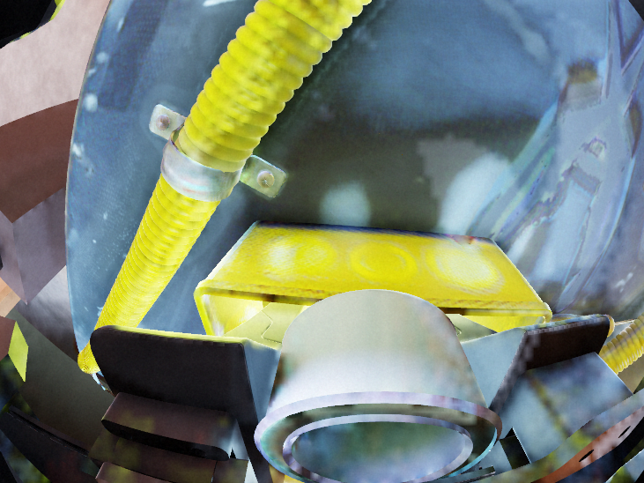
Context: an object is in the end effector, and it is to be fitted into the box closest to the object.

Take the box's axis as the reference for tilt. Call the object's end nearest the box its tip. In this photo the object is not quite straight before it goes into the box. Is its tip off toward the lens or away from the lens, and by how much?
Away from the lens, 6°

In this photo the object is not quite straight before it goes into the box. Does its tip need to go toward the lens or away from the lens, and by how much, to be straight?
Toward the lens, 6°

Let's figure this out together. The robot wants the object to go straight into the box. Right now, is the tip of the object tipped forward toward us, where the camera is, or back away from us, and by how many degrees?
Back away from us, 6 degrees.

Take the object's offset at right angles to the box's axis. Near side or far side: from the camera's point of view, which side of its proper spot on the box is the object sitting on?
Near side
